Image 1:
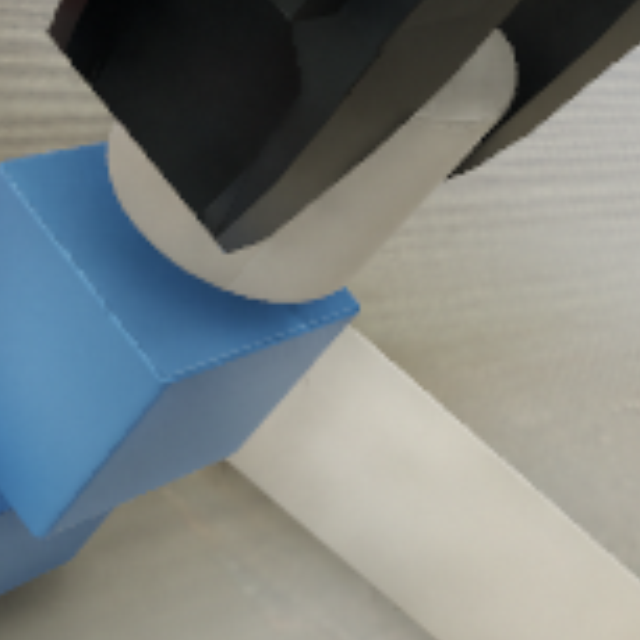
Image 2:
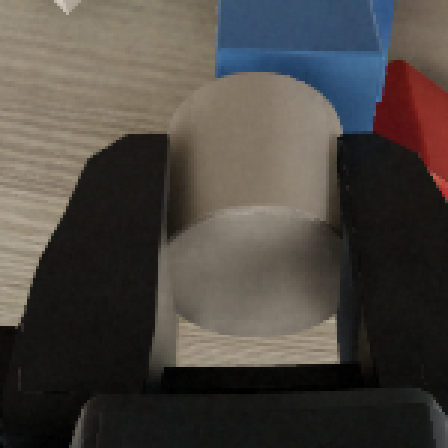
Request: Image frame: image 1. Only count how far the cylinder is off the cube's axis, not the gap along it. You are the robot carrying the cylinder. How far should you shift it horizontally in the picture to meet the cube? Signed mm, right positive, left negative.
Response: -1 mm
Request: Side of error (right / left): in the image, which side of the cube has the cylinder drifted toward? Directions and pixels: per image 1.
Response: Right
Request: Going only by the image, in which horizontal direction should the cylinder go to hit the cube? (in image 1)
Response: Leftward
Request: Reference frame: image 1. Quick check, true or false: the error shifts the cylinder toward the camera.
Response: False
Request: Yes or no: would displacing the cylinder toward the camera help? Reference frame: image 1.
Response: Yes
